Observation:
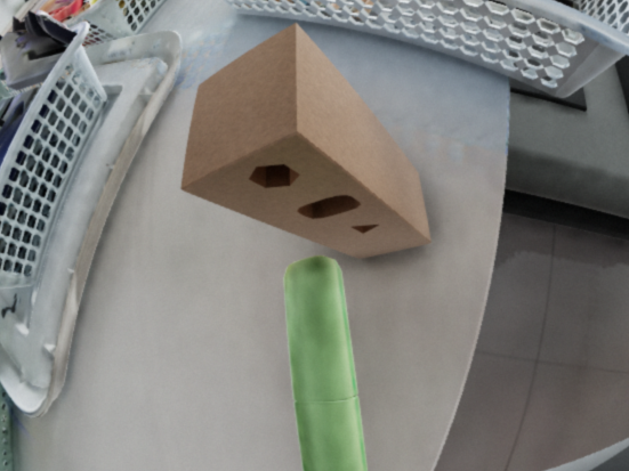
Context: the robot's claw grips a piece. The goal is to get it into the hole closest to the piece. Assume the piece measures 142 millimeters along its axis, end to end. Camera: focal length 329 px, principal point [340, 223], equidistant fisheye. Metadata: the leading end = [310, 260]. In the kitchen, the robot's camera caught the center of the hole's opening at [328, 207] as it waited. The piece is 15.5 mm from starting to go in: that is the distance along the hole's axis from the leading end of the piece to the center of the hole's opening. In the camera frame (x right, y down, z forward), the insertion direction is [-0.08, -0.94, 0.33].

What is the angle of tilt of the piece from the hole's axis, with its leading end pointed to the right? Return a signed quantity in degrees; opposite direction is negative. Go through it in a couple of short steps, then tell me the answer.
Leading end at [310, 260]
50 mm back along its center line: [331, 442]
If it were straight, that would be at [325, 440]
The difference has a component of 5.4 px to the right
At about 3.84 px/mm, that's 5.4 / 3.84 = 1.4 mm
Its back end leans asin(1.4 / 50) = 2° that way, so its leading end points to the left
=> -2
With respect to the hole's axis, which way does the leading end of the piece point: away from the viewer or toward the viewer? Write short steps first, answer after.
If it were straight, the piece would be seen about 77° from end-on
It's seen about 74° from end-on
Its back end leans 77 - 74 = 3° toward the viewer, so its leading end points away from the viewer
=> Away
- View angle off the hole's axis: 68 degrees
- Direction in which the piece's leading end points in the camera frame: [-0.11, -0.92, 0.38]
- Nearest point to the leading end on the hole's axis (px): [332, 259]
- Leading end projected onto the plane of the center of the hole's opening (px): [307, 208]
